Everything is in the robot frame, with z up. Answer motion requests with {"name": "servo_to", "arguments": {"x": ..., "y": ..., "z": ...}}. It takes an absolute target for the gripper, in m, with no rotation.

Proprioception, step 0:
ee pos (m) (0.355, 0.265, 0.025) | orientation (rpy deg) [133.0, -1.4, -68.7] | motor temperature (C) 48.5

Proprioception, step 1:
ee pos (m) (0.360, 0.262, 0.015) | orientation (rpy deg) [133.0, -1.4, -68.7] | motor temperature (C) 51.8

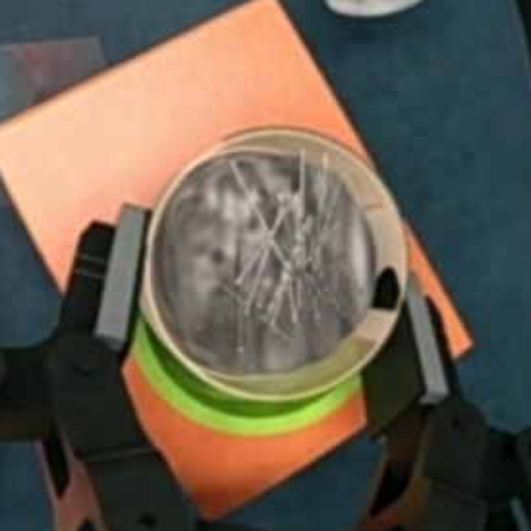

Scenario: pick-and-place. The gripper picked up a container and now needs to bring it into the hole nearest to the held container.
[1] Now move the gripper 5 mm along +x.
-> {"name": "servo_to", "arguments": {"x": 0.365, "y": 0.262, "z": 0.015}}

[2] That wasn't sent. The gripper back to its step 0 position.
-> {"name": "servo_to", "arguments": {"x": 0.355, "y": 0.265, "z": 0.025}}

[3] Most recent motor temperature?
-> 51.8 C
